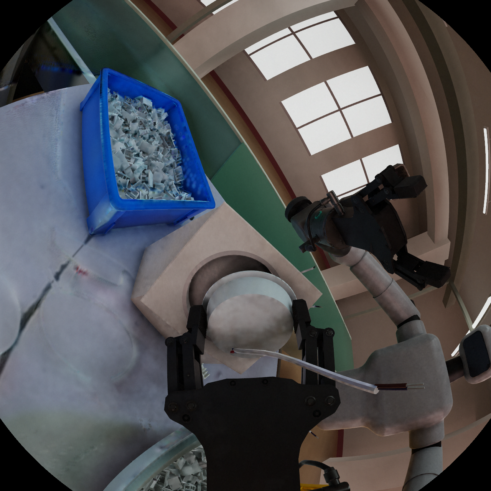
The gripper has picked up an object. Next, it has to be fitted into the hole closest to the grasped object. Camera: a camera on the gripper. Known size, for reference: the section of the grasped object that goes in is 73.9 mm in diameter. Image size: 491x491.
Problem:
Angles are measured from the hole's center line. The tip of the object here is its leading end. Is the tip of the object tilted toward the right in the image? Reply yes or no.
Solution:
yes
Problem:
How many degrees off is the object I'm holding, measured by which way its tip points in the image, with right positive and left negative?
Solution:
8°
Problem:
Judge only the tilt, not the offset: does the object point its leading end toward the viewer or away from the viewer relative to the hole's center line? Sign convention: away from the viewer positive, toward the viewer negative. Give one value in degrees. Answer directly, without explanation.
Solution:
-11
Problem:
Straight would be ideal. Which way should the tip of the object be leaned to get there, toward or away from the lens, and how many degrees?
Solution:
Away from the lens, 11°
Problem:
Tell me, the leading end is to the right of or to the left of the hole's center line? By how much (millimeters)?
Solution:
Right, 10.0 mm
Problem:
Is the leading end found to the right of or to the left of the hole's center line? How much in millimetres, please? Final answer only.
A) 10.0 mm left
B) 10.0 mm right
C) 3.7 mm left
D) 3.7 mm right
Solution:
B
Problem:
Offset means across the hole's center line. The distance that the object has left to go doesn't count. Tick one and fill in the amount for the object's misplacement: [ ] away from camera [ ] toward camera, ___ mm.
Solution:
Away from camera, 8.7 mm
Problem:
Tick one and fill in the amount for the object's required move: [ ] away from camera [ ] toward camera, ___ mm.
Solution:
Toward camera, 8.7 mm
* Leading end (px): [249, 313]
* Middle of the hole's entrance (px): [234, 302]
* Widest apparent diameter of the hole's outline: 95 px
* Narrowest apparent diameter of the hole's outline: 88 px
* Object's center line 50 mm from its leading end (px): [252, 363]
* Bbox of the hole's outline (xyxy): [186, 255, 280, 342]
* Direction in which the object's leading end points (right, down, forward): [-0.01, -0.29, 0.96]
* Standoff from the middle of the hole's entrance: 8.6 mm
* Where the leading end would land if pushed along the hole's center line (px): [248, 309]
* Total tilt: 13°
